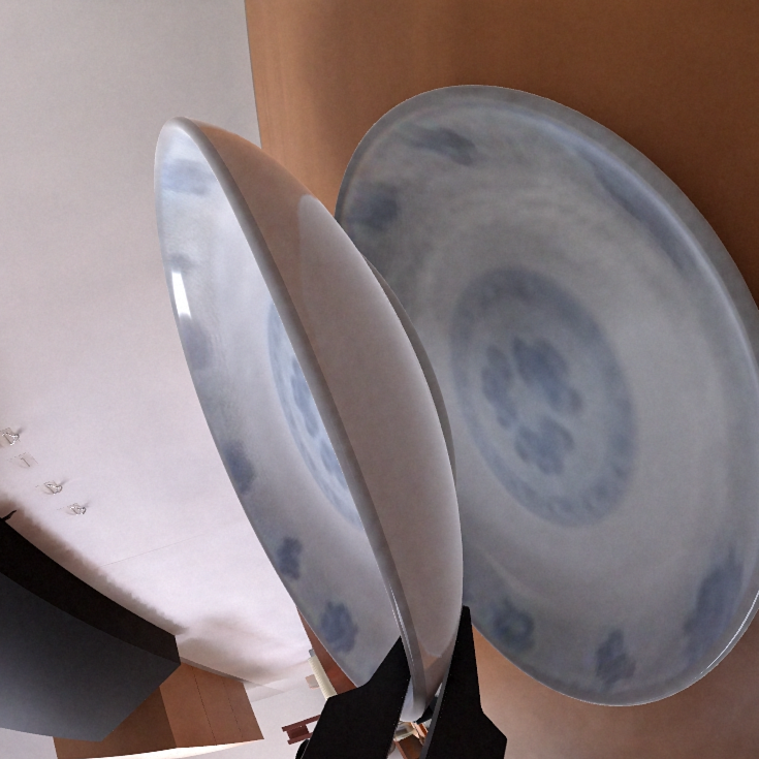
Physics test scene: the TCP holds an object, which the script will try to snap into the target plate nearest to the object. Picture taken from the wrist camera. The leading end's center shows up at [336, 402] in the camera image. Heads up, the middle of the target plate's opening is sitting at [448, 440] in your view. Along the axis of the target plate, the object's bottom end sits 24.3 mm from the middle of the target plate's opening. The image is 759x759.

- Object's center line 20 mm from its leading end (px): [287, 421]
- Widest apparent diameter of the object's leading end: 354 px
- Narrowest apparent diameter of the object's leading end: 148 px
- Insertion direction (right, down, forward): [0.91, -0.32, 0.27]
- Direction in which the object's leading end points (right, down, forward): [0.84, -0.34, 0.43]
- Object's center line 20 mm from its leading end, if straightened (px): [285, 420]
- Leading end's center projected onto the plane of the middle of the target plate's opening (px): [393, 381]
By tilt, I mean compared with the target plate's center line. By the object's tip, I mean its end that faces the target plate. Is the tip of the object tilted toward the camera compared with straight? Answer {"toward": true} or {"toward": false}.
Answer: {"toward": false}
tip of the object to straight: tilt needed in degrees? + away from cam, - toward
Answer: -9.5°
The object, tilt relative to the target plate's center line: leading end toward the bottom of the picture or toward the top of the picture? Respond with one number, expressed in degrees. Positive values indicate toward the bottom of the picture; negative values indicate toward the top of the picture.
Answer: -2.9
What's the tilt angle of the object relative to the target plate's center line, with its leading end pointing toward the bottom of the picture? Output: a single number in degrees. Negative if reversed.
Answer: -2.9
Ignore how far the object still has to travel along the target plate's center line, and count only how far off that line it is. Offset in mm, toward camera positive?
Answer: -27.1 mm
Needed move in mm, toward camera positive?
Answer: 27.1 mm
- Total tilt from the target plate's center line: 9.9 degrees
